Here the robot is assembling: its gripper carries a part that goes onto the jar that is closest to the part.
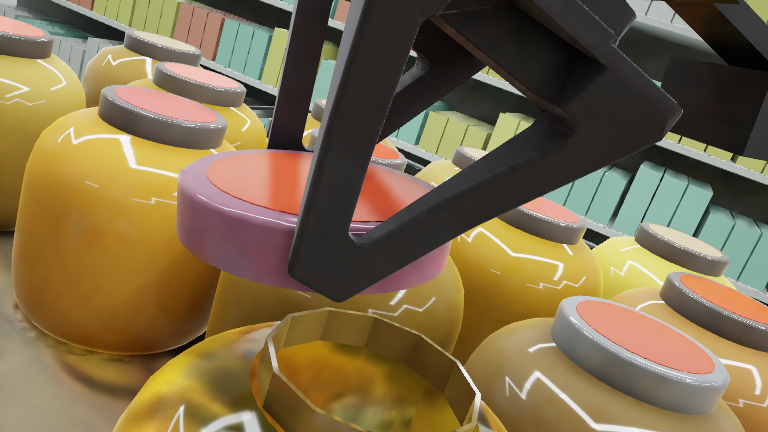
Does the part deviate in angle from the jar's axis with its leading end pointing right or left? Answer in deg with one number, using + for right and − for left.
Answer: 9

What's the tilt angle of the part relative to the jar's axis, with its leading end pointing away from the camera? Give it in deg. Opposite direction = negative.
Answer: 1

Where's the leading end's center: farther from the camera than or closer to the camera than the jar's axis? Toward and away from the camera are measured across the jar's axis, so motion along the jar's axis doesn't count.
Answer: Farther

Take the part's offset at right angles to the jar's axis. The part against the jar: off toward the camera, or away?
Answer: away

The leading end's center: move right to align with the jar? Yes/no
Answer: Yes
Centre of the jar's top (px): [375, 366]
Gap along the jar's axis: 29.5 mm
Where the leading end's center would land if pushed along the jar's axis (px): [286, 328]
